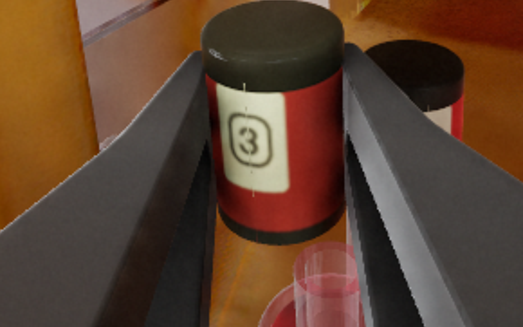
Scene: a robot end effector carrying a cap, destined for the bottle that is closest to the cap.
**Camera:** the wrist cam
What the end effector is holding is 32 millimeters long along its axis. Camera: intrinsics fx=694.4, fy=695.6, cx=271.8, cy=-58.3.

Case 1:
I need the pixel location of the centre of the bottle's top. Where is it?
(331, 268)
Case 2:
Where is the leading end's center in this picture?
(282, 198)
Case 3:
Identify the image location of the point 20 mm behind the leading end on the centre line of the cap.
(275, 92)
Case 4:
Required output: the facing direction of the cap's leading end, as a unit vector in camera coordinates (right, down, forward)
[0.05, 0.95, 0.31]
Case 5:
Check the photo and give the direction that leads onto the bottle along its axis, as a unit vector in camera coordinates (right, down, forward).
[0.05, 0.95, 0.31]
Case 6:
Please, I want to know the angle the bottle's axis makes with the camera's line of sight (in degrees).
47°
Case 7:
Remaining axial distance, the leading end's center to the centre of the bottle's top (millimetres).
13.8 mm
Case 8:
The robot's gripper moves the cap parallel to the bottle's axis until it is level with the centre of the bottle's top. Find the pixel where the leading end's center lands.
(286, 265)
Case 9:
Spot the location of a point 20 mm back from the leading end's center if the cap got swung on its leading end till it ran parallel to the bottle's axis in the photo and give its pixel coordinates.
(275, 92)
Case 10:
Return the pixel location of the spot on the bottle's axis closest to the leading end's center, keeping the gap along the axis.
(328, 201)
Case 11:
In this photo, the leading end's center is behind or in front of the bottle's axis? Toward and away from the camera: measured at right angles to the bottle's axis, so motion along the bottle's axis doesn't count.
Behind
